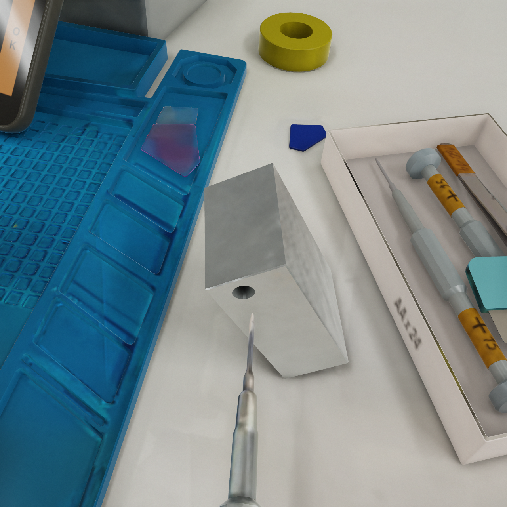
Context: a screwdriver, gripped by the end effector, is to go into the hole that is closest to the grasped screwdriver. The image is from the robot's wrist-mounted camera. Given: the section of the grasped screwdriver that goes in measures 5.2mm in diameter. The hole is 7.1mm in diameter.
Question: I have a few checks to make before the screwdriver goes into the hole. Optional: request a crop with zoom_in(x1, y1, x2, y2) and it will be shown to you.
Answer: zoom_in(150, 220, 340, 410)
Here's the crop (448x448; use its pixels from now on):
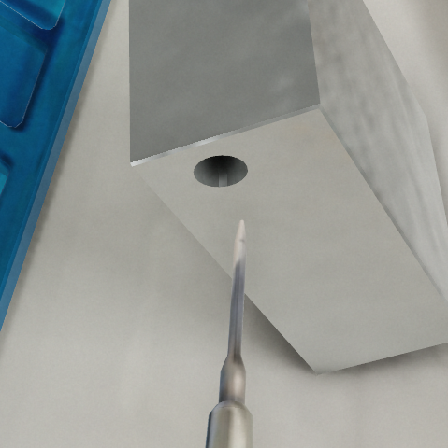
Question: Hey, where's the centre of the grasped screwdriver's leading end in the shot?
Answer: [241, 221]
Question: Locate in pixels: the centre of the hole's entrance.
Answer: [220, 171]
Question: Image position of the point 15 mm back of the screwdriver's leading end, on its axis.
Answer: [235, 326]
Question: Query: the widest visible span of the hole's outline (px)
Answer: 54 px
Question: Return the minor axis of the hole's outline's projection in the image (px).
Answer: 31 px
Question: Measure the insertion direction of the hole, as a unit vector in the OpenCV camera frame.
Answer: [-0.06, -0.77, 0.63]
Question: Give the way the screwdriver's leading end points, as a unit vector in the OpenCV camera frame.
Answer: [0.05, -0.75, 0.66]
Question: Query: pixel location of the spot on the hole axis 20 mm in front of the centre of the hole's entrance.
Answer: [229, 305]
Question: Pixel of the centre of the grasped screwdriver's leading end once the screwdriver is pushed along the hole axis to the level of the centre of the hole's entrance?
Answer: [236, 153]
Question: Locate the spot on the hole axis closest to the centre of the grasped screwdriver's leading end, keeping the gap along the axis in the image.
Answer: [224, 238]
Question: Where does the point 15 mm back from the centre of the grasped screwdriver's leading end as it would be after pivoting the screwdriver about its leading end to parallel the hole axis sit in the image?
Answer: [249, 328]
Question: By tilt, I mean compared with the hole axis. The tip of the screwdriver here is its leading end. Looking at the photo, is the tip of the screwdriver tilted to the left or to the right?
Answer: To the right.
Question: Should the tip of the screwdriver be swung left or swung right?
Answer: It should be swung left.
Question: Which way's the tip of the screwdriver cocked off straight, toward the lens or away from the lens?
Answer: Away
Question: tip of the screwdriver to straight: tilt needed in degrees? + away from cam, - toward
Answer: -2°
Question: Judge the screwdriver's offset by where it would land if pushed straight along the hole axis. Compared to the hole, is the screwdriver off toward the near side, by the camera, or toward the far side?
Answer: Toward the near side, 3.7 mm.
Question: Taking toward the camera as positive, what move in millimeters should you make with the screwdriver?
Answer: -3.7 mm
